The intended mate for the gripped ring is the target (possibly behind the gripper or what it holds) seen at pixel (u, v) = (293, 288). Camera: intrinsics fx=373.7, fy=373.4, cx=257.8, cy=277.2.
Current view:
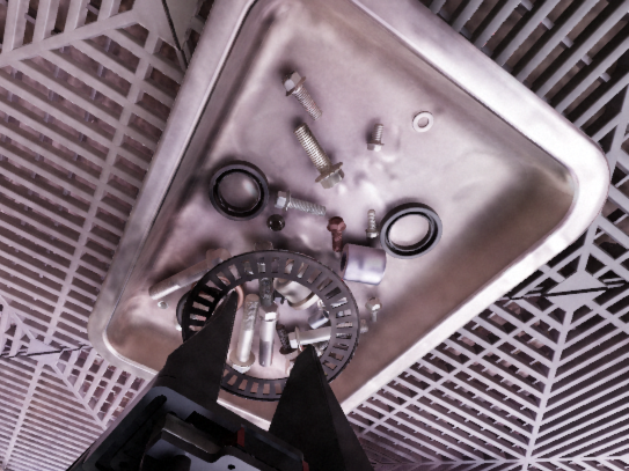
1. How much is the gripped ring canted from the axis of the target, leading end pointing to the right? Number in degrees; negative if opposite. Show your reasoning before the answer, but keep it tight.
Leading end at (270, 331)
10 mm back along its center line: (270, 342)
If it were straight, that would be at (269, 344)
The difference has a component of 1.5 px to the right
At about 1.95 px/mm, that's 1.5 / 1.95 = 0.8 mm
Its rear end leans asin(0.8 / 10) = 5° that way, so its leading end points to the left
Answer: -5
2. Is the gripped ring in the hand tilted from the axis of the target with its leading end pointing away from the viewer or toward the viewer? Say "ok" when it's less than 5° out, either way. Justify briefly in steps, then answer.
If it were straight, the gripped ring would be seen about 44° from end-on
It's seen about 33° from end-on
Its rear end leans 44 - 33 = 11° toward the viewer, so its leading end points away from the viewer
Answer: Away
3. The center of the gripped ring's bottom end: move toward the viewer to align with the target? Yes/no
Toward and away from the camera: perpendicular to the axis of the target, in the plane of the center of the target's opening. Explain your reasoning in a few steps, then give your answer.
Leading end at (270, 331), target at (293, 288)
Gap along the axis ≈ 23.2 mm
Pushed straight in, it lands at (273, 303)
Its miss has a component of 16.5 px away from the viewer
Scale that way ≈ 1.36 px/mm
Offset = 16.5 / 1.36 = 12.1 mm
Answer: Yes
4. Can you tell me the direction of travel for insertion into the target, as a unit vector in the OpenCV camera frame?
[0.10, -0.58, 0.81]
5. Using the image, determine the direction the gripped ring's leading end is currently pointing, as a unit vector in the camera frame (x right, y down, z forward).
[0.02, -0.43, 0.90]
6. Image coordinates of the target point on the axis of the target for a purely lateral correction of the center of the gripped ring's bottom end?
(292, 315)
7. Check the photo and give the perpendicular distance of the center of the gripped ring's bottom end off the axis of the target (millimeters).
16.3 mm
